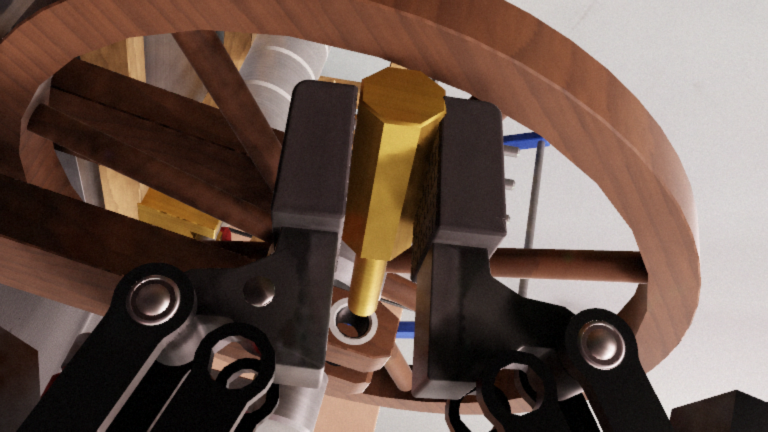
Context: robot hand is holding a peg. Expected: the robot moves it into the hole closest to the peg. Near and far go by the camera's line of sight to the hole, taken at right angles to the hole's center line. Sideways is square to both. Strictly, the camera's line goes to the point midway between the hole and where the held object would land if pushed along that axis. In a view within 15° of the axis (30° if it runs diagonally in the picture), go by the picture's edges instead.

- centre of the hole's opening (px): [352, 321]
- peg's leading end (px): [361, 306]
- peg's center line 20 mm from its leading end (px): [376, 232]
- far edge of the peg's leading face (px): [367, 295]
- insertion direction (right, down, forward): [-0.23, 0.52, 0.82]
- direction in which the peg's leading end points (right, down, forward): [-0.13, 0.64, 0.76]
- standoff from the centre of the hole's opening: 7.2 mm
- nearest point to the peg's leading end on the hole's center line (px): [361, 304]
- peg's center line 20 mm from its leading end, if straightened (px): [390, 249]
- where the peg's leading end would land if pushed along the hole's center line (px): [353, 323]
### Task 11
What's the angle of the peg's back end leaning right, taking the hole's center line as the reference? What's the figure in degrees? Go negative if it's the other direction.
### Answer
-8.0
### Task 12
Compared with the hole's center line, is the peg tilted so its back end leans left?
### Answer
yes
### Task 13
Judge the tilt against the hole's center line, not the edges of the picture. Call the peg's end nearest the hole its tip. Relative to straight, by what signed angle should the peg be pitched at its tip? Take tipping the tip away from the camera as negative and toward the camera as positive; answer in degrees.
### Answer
-4.7°
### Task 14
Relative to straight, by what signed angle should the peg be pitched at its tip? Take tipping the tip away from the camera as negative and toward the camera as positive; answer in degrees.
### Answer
-4.7°
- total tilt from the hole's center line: 9.3°
